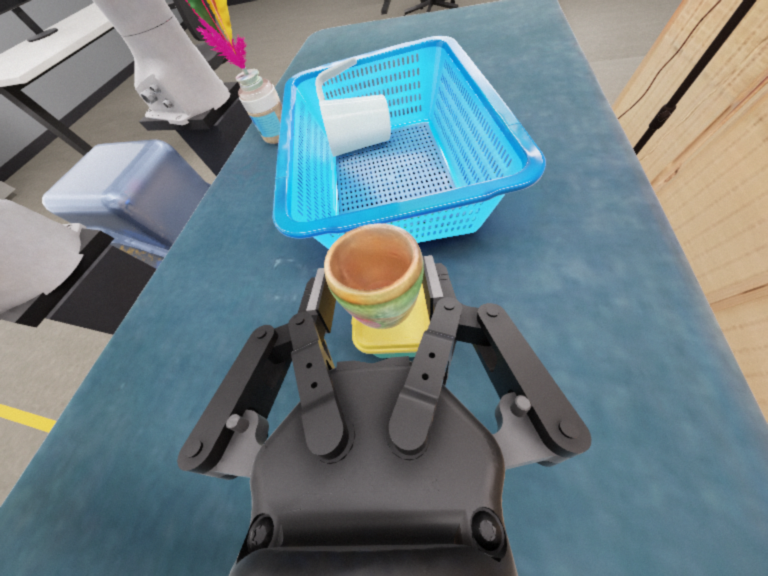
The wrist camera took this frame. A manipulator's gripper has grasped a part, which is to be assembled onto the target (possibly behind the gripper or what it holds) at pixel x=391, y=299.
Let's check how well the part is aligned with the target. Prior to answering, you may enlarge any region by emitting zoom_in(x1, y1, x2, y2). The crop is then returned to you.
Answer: zoom_in(270, 190, 500, 420)
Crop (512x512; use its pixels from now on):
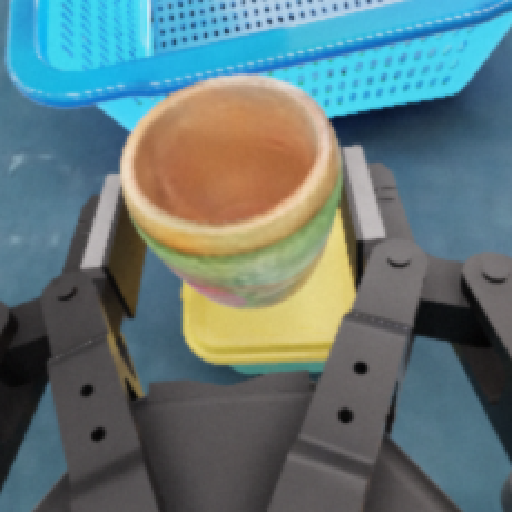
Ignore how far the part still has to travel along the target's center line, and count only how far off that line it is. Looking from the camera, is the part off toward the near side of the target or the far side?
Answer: Near side
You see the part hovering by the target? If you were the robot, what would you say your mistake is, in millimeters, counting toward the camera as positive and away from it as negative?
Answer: +15.2 mm
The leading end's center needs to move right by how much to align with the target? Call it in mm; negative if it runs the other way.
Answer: 7.2
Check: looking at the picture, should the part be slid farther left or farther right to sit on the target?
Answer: Farther right
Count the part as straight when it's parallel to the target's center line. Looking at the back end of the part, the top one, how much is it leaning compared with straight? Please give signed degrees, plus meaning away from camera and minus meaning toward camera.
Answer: +8°
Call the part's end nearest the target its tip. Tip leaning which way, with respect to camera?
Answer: Toward the camera.
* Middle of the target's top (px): (271, 242)
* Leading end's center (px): (253, 251)
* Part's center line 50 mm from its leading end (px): (226, 151)
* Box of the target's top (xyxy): [185, 149, 365, 350]
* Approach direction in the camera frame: [0.14, 0.45, 0.88]
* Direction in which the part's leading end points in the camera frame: [0.14, 0.58, 0.80]
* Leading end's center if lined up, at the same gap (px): (261, 208)
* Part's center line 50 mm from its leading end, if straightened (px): (225, 173)
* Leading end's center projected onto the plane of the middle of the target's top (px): (264, 282)
